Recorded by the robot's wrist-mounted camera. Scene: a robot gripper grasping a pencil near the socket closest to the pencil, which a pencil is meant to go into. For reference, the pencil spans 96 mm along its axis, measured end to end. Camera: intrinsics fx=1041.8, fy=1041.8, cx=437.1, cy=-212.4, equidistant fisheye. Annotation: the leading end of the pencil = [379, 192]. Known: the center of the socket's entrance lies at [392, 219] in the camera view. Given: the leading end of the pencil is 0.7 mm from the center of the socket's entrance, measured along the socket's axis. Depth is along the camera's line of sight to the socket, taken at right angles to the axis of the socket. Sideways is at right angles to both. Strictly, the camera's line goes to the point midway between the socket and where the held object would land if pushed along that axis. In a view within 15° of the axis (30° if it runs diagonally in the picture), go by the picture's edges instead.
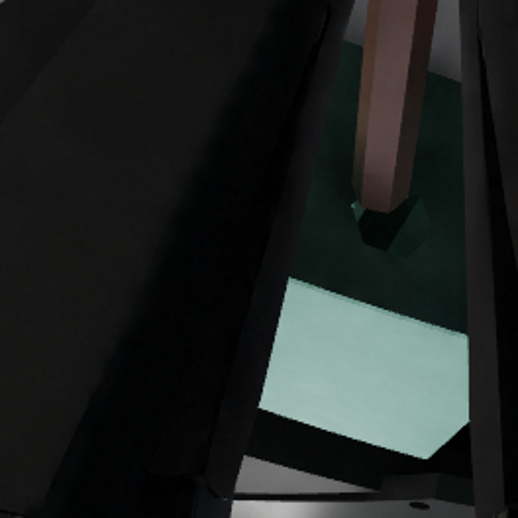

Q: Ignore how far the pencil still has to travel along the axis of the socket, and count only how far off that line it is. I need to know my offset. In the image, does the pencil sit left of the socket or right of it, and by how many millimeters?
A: Left of it, 3.0 mm
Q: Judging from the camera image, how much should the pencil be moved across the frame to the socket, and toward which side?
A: 3.0 mm toward the right
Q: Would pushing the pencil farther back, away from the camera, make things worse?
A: Yes
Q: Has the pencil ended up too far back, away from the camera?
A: Yes
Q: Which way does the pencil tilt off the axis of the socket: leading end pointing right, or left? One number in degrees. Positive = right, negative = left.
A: 12
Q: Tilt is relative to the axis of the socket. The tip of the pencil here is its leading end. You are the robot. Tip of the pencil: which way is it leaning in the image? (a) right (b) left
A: a
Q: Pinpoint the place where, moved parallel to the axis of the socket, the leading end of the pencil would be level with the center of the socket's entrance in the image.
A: [378, 195]
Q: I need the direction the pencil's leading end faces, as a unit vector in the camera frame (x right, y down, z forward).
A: [-0.11, 0.84, 0.53]
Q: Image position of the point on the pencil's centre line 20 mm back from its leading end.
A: [393, 86]
